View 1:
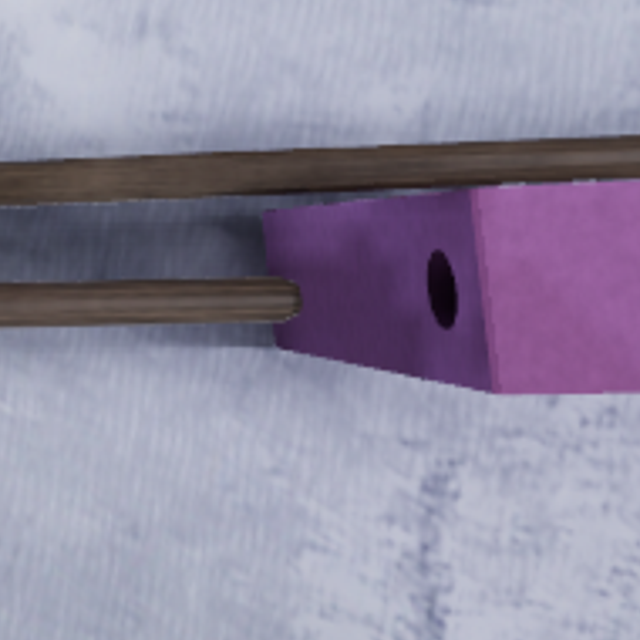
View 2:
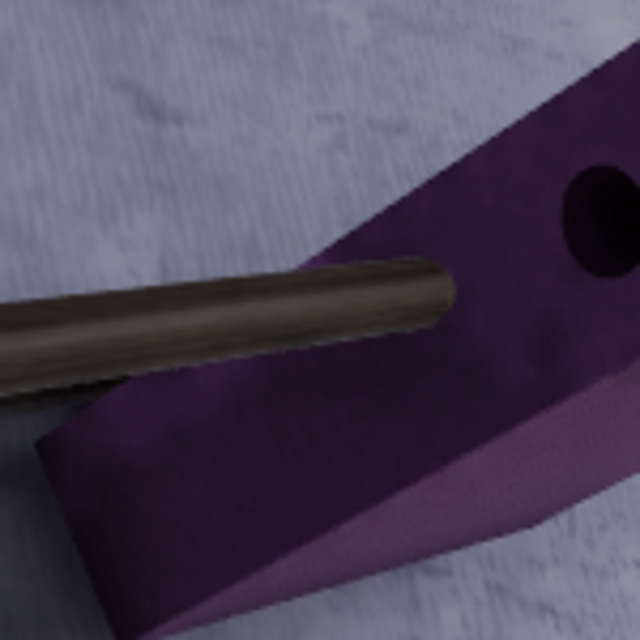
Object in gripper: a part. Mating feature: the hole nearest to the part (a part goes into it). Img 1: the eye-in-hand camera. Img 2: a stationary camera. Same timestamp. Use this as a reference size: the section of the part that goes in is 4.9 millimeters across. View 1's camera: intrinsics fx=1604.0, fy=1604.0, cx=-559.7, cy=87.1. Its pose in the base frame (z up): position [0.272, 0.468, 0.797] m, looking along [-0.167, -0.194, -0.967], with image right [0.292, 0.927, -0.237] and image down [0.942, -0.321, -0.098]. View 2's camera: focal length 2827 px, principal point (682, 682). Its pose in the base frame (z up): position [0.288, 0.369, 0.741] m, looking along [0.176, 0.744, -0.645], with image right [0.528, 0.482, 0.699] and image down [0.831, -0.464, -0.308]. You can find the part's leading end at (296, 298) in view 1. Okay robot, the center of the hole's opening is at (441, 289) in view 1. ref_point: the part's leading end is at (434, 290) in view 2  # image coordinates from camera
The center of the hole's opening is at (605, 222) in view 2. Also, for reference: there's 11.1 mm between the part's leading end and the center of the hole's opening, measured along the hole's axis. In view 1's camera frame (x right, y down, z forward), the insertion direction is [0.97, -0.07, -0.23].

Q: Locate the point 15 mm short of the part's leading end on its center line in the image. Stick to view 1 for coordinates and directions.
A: (138, 302)

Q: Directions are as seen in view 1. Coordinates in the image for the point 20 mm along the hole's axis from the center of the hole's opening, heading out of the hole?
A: (214, 297)

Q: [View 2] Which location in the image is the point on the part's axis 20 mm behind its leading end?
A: (223, 319)

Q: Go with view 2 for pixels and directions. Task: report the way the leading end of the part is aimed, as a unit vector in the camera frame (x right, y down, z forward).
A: [0.56, -0.20, 0.81]

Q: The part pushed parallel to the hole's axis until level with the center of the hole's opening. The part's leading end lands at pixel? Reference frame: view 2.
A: (544, 269)

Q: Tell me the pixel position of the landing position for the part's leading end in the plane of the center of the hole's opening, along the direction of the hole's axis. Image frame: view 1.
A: (418, 294)

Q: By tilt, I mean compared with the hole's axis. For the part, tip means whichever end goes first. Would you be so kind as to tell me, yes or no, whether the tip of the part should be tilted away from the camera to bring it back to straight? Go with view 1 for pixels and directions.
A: No

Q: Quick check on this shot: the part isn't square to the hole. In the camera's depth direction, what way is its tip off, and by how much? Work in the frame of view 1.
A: Away from the camera, 4°

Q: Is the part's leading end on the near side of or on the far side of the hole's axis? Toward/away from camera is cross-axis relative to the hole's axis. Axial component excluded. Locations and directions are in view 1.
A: far side

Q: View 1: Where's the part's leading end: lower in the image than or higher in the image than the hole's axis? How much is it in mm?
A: 0.4 mm lower

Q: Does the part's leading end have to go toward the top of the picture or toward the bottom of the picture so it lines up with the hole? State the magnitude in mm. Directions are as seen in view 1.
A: 0.4 mm up

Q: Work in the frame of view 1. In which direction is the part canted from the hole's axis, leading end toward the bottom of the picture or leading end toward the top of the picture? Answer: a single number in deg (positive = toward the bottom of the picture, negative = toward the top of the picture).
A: 1

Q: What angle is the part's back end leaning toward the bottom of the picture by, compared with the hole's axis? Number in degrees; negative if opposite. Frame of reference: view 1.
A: -1

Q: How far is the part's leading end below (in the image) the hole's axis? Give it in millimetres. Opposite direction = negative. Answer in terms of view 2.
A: 2.4

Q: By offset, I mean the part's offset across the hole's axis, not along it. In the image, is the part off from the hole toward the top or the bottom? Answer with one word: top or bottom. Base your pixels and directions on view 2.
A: bottom

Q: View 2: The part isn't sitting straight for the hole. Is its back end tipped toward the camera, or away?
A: Toward

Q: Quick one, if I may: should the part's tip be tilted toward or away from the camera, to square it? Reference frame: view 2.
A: Toward
